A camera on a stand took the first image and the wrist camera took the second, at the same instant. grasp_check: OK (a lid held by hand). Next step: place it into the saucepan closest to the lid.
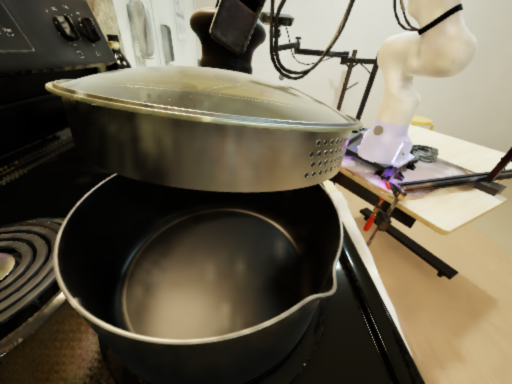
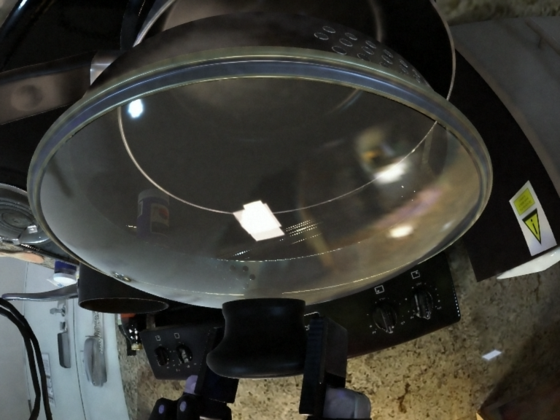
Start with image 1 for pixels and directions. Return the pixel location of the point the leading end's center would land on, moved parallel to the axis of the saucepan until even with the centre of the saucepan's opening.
[223, 178]

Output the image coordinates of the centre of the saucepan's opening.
[215, 199]

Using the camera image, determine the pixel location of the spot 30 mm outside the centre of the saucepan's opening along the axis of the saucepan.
[213, 167]

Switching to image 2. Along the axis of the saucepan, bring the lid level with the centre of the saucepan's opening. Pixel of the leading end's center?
[249, 149]

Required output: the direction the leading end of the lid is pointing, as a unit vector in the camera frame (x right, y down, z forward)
[-0.06, -0.88, 0.47]

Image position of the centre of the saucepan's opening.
[304, 129]

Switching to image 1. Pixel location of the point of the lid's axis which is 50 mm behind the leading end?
[226, 73]

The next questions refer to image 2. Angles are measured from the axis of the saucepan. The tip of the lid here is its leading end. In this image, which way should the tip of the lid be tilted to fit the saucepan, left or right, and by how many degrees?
Left, 9 degrees

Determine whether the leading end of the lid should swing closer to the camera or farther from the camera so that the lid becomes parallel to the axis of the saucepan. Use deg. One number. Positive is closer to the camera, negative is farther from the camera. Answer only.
2

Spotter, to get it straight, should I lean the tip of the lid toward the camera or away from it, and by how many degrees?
Toward the camera, 2°

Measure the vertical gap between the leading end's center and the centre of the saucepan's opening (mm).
38 mm

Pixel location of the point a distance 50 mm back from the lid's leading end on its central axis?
[263, 301]

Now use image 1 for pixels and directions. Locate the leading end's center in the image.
[222, 139]

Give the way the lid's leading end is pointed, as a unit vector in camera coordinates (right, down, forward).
[-0.13, 0.89, 0.44]

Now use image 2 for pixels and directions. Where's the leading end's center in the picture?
[260, 204]

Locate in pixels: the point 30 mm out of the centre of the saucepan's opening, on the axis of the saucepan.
[319, 169]

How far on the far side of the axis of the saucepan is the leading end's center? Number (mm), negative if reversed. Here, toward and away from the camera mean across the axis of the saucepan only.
4

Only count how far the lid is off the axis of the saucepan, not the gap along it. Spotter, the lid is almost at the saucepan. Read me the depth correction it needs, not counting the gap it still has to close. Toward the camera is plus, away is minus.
+4 mm
